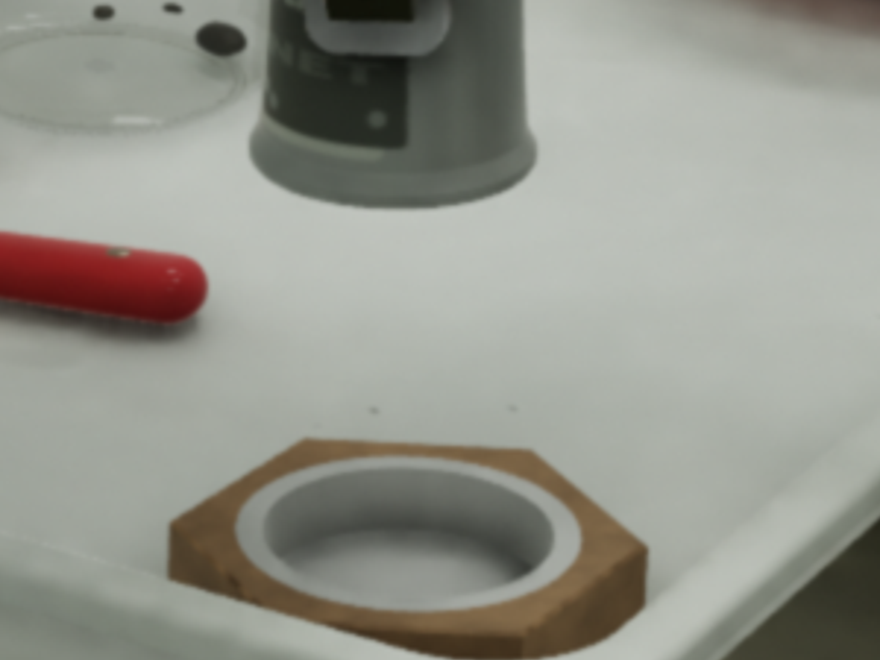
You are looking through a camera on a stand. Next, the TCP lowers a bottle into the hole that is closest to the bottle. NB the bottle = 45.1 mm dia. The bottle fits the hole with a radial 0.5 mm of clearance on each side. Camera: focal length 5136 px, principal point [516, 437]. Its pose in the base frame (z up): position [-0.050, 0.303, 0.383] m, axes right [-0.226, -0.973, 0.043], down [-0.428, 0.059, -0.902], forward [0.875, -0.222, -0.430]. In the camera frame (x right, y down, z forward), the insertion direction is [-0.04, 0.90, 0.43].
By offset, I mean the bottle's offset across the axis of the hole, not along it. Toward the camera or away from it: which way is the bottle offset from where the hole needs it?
Away
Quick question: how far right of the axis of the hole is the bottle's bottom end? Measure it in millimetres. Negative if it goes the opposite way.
-5
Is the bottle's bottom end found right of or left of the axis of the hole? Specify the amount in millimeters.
Left, 5 mm
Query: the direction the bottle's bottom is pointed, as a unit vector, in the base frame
[-0.02, -0.01, -1.00]
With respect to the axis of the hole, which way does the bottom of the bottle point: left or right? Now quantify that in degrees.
Right, 1°
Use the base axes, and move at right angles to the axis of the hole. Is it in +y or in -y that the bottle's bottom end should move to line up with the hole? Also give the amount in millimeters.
0 mm
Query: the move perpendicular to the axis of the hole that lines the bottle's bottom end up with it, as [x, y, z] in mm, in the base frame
[-19.4, -0.4, 0.0]
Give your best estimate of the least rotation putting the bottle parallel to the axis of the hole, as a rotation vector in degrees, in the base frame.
[1, -1, 0]
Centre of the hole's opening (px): [408, 531]
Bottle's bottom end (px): [392, 157]
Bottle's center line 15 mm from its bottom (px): [394, 67]
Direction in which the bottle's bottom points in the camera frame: [-0.03, 0.91, 0.41]
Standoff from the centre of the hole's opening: 56 mm
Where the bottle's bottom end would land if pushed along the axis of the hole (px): [381, 478]
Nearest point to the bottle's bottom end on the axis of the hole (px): [421, 205]
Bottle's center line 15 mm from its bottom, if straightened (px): [395, 68]
